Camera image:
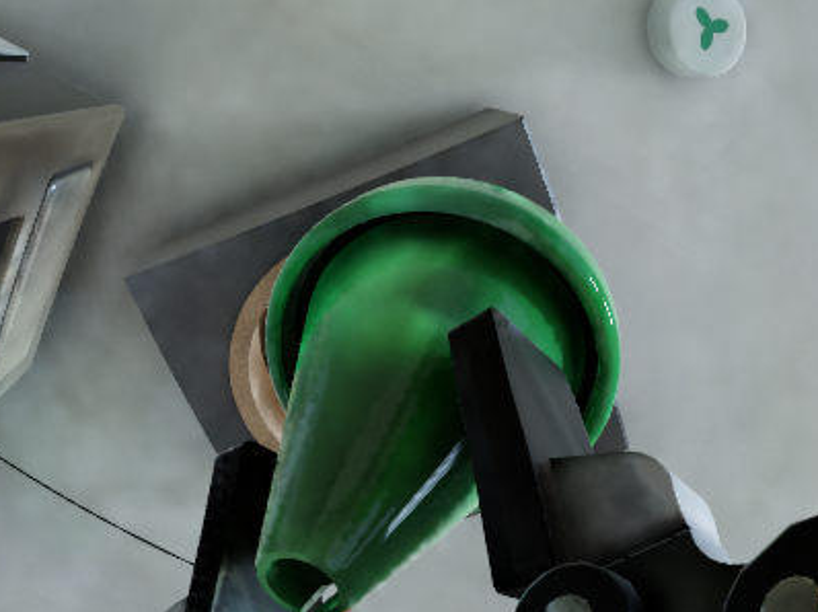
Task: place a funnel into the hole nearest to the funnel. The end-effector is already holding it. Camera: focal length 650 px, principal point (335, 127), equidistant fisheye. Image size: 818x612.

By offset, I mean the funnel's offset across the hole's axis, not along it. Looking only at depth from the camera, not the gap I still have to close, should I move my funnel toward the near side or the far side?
Toward the far side.
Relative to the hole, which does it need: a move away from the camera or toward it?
away
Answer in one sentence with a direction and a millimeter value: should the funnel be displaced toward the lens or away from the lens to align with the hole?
It should be displaced 20 mm away from the lens.
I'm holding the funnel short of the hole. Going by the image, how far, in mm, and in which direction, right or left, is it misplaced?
14 mm, right
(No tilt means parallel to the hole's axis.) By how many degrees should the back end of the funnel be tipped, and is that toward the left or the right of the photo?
20.9°, toward the right.
